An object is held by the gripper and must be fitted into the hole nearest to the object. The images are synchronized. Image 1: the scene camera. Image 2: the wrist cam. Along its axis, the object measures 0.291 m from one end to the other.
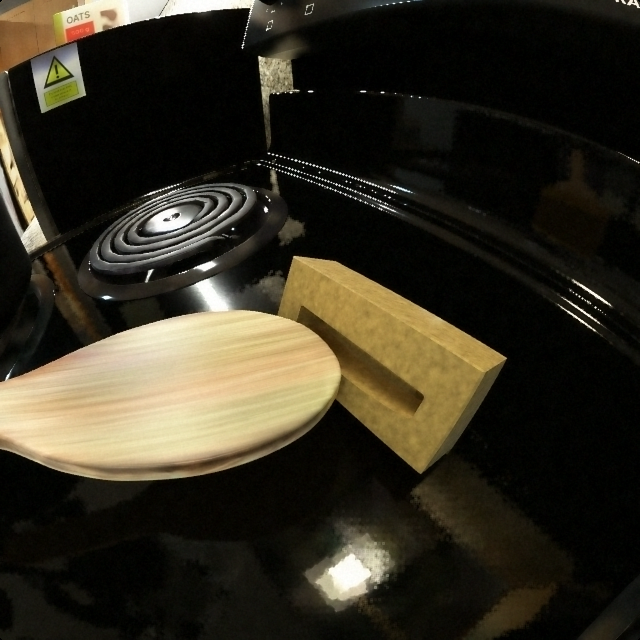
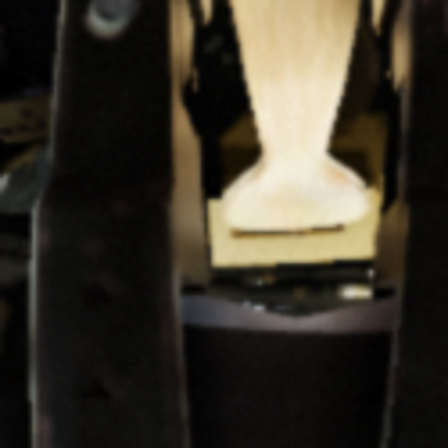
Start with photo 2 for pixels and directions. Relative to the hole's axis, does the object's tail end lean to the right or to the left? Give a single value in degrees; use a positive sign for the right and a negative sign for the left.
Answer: 11.8
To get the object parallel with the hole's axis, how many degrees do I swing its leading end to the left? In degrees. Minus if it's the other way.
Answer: -11.8
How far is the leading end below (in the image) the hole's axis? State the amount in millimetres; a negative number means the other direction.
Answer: -0.4
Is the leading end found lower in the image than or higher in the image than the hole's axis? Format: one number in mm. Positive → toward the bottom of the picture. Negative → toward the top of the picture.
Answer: -0.4
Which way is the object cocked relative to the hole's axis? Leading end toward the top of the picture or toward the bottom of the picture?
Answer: Down
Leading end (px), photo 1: (328, 350)
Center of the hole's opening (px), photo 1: (347, 359)
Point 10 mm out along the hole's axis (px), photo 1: (322, 364)
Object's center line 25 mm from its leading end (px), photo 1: (244, 367)
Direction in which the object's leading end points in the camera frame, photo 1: [0.90, -0.15, 0.41]
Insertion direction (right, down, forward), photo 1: [0.73, -0.04, 0.68]
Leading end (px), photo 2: (296, 225)
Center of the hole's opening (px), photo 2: (285, 225)
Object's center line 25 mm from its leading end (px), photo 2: (295, 214)
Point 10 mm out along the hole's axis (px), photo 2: (280, 226)
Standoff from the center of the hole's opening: 3.4 mm
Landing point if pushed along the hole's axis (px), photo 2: (297, 224)
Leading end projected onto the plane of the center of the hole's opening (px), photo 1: (336, 349)
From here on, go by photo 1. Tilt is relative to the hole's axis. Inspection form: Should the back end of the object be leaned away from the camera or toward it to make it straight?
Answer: The back end should be leaned 19.3° toward the camera.
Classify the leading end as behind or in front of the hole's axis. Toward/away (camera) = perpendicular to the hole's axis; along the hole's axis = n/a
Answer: Behind
